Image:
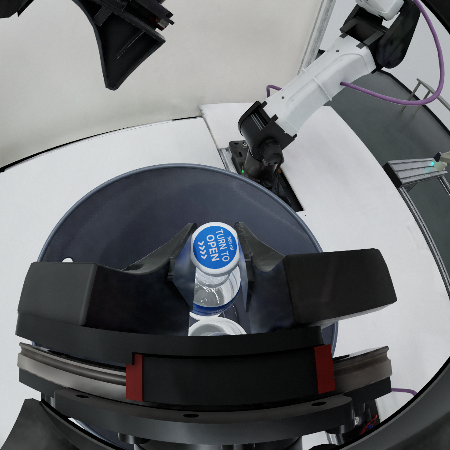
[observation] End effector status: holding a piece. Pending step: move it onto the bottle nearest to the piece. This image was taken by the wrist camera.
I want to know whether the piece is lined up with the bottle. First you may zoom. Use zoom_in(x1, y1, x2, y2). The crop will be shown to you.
zoom_in(140, 190, 250, 300)
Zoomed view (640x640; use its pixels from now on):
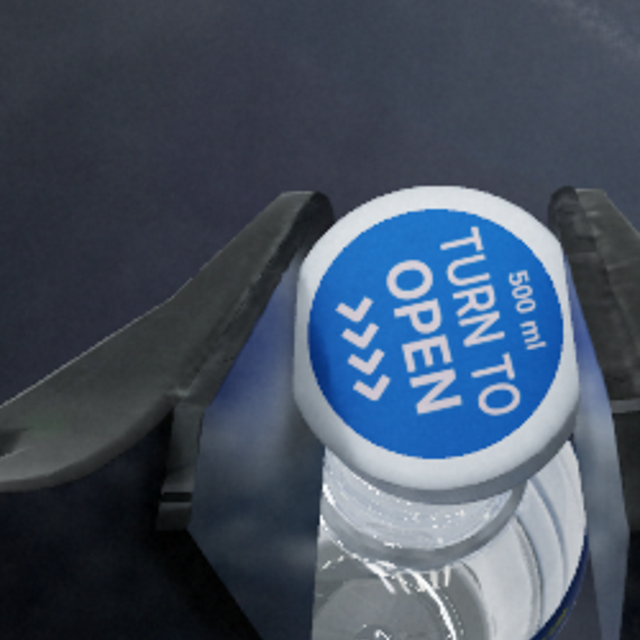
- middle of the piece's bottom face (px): (445, 361)
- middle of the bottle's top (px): (424, 412)
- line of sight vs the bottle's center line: 19.0 deg
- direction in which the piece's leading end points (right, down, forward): [0.03, 0.29, 0.96]
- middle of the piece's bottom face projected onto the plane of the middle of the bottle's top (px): (429, 430)
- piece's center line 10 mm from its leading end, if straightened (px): (454, 325)
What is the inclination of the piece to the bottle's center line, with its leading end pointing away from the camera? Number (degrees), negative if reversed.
12.6
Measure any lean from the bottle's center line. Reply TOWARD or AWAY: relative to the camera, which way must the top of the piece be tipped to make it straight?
AWAY
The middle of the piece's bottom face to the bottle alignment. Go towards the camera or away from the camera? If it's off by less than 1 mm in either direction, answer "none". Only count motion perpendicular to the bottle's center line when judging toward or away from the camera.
away
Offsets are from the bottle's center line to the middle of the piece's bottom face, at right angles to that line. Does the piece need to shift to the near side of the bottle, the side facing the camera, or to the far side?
far
